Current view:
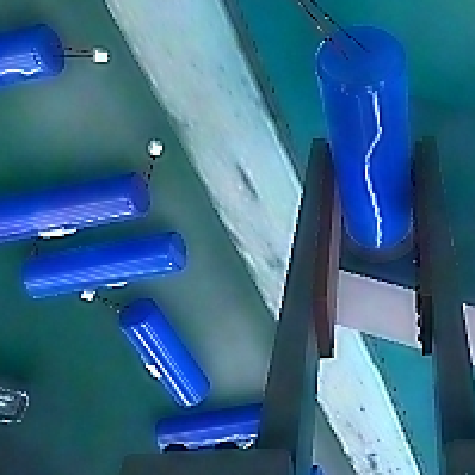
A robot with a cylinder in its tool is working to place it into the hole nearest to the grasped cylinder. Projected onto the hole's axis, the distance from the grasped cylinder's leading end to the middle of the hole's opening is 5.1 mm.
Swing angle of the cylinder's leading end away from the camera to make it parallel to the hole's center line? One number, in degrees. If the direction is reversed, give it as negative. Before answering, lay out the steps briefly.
If it were straight, the cylinder would be seen about 45° from end-on
It's seen about 30° from end-on
Its tail end leans 45 - 30 = 15° nearer to the camera, so its leading end points further from the camera
Answer: -15
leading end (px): (378, 221)
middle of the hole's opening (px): (381, 235)
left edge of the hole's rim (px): (345, 238)
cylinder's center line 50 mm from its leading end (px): (365, 107)
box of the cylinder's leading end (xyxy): [345, 192, 412, 251]
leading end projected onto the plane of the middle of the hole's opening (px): (380, 234)
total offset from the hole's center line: 0.5 mm
